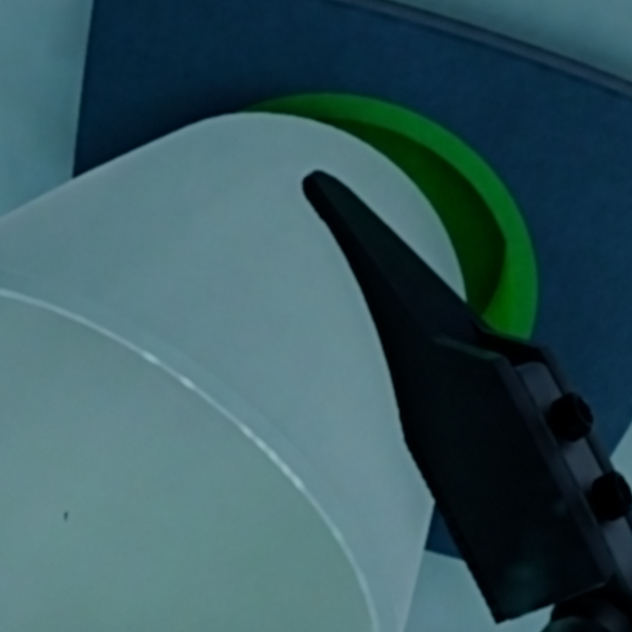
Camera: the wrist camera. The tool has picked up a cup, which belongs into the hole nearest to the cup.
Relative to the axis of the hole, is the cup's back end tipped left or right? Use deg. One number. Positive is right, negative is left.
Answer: -6.6

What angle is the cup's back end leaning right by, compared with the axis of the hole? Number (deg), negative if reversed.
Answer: -6.6

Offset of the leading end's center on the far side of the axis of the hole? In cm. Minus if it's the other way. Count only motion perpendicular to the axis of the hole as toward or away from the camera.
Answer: -0.2

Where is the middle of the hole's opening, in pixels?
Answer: [330, 297]

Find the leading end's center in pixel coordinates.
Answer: [278, 295]

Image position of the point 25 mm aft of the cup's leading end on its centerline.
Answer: [230, 358]

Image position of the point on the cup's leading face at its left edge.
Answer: [122, 219]

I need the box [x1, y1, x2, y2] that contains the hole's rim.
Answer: [159, 118, 513, 440]

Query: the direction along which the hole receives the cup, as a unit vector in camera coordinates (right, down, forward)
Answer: [0.20, -0.50, 0.84]

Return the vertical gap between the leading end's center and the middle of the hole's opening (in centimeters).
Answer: 1.2

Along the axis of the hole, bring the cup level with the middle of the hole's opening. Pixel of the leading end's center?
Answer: [290, 270]

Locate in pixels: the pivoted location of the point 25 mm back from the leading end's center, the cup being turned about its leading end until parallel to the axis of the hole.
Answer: [246, 361]
